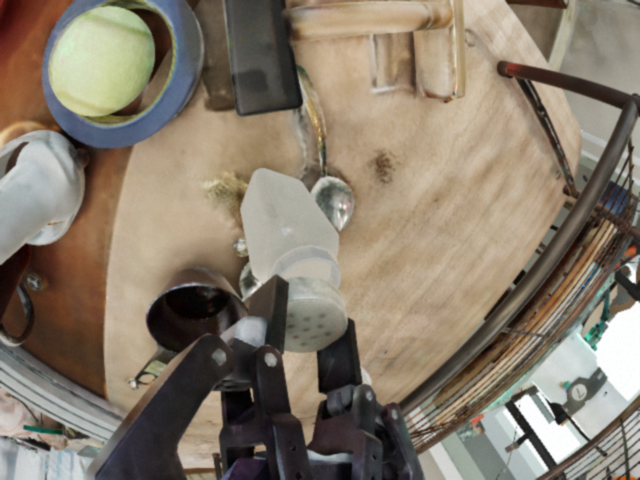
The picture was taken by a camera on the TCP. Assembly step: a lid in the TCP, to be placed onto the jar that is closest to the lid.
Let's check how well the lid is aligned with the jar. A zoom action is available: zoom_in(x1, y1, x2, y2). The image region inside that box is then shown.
zoom_in(260, 210, 430, 380)
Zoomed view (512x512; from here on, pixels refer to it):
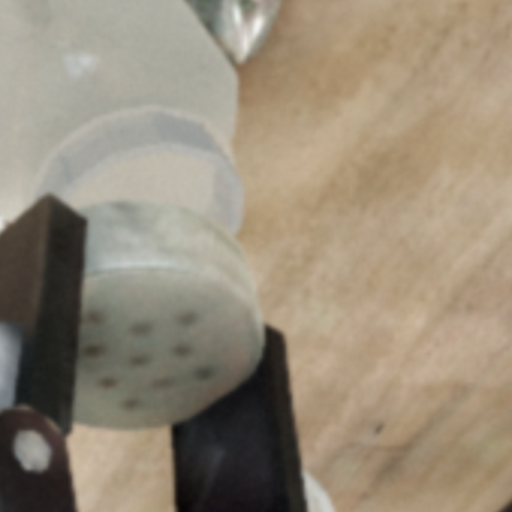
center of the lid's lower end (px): x=129, y=287
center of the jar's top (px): x=147, y=227
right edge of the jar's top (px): x=244, y=187
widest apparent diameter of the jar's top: 209 px
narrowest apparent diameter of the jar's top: 147 px
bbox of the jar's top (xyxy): [45, 141, 244, 302]
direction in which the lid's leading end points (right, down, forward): [-0.10, -0.55, 0.83]
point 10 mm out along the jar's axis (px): x=164, y=268
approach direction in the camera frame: [-0.31, -0.53, 0.79]
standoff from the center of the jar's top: 5 mm
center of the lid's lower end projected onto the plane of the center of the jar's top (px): x=121, y=265
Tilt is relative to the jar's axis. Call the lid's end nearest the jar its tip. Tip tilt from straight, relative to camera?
4° away from the camera.
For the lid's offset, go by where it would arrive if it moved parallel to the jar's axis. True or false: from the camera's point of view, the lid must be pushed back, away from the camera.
False
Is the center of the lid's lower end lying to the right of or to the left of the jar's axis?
left
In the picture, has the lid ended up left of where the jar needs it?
Yes
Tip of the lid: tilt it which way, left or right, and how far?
12° to the left
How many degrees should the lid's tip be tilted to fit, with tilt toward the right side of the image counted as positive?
-12°
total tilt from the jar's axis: 12°
